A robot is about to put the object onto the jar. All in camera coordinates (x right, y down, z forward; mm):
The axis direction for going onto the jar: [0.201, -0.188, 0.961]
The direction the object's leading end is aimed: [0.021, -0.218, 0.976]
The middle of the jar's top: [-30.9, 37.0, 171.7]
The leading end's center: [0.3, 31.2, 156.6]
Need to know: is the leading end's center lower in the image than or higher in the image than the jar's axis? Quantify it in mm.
Higher, 8.5 mm
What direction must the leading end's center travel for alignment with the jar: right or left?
Left
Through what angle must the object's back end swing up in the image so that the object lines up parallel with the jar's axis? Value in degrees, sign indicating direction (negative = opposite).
2
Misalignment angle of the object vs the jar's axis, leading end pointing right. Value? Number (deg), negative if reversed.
-10
